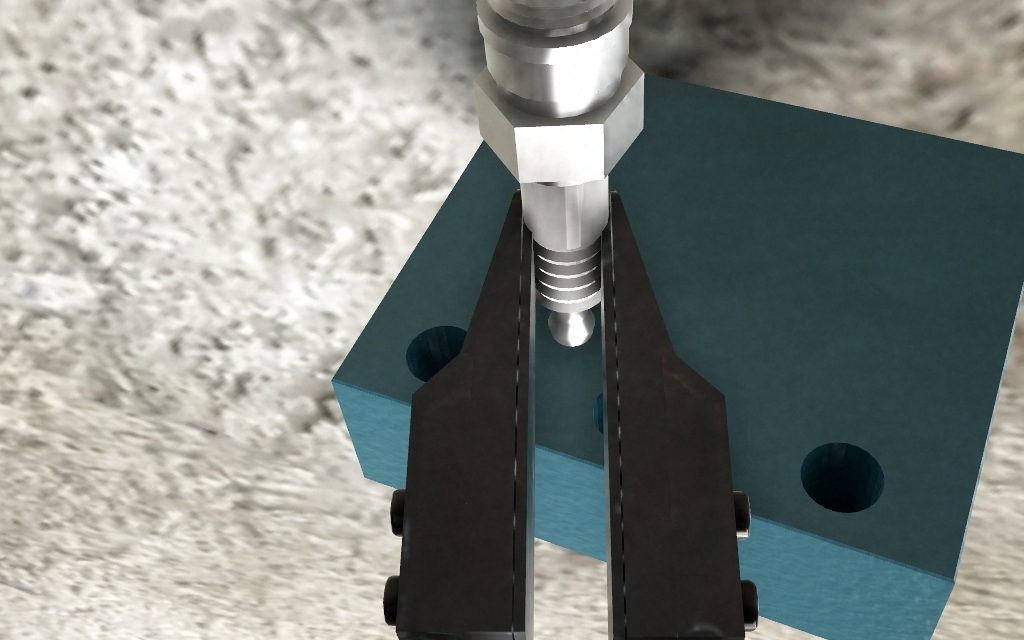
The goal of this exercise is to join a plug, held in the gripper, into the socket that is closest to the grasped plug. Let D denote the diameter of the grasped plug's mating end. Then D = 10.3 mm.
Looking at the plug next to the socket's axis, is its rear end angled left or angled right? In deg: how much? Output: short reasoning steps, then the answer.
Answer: Leading end at (572, 330)
50 mm back along its center line: (555, 30)
If it were straight, that would be at (549, 34)
The difference has a component of 6.1 px right
At about 9.6 px/mm, that's 6.1 / 9.6 = 0.6 mm
Its rear end leans asin(0.6 / 50) = 1° that way, so its leading end points left
Answer: right, 1°

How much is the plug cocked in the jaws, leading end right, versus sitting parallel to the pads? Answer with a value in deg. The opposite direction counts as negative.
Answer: +2

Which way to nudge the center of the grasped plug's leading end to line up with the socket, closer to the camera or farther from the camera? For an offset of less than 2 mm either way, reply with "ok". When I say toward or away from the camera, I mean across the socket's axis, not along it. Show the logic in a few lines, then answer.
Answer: Leading end at (572, 330), socket at (631, 412)
Gap along the axis ≈ 14.5 mm
Pushed straight in, it lands at (576, 391)
Its miss has a component of 22.8 px farther from the camera
Scale that way ≈ 5.7 px/mm
Offset = 22.8 / 5.7 = 4.0 mm
Answer: closer

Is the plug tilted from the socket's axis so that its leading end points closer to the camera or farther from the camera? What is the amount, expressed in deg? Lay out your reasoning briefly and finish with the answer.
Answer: If it were straight, the plug would be seen about 38° from end-on
It's seen about 39° from end-on
Its rear end leans 39 - 38 = 1° farther from the camera, so its leading end points closer to the camera
Answer: closer, 1°
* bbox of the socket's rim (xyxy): [592, 380, 670, 445]
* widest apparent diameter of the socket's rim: 78 px
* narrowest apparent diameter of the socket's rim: 64 px
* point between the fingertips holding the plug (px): (566, 190)
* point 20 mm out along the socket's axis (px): (629, 325)
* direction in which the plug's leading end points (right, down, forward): [0.07, 0.63, 0.77]
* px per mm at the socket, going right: 7.0
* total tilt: 1°
